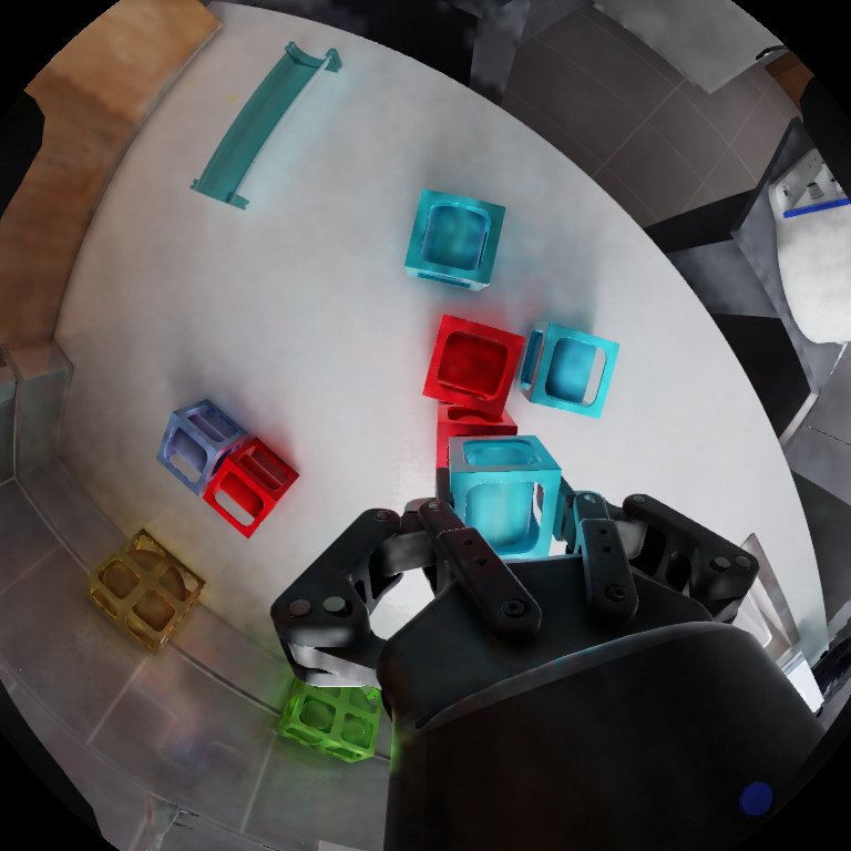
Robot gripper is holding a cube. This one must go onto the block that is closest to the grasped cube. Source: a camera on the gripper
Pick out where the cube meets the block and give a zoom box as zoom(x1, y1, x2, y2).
zoom(390, 360, 580, 550)
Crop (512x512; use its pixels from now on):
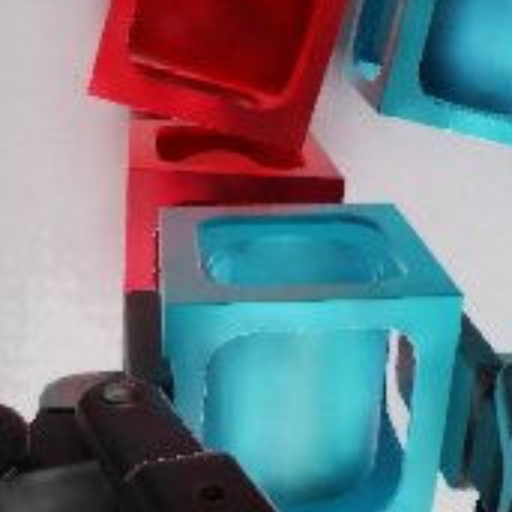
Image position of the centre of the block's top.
[231, 276]
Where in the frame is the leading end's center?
[273, 314]
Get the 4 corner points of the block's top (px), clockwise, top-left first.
[126, 169], [347, 175], [325, 374], [120, 370]
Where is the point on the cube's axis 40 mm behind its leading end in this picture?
[312, 418]
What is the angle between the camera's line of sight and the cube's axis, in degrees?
26 degrees
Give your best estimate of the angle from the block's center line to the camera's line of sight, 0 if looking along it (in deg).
23 degrees
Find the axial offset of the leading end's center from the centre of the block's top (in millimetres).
17 mm
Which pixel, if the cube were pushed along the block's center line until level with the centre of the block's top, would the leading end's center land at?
[263, 280]
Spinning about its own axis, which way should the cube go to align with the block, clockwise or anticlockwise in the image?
It should go clockwise.
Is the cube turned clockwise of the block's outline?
No.
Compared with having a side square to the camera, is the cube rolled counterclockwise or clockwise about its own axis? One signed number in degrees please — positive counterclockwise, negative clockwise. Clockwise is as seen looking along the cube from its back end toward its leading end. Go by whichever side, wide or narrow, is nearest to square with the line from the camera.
-21
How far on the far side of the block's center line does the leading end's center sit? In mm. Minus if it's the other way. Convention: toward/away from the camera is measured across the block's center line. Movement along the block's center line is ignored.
3
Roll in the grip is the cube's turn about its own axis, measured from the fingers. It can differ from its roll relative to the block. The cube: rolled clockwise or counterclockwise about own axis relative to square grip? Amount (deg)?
0 degrees
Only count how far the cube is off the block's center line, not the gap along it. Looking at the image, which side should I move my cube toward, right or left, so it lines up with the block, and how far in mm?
Left, 6 mm
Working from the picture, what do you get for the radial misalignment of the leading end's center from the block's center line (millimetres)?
7 mm
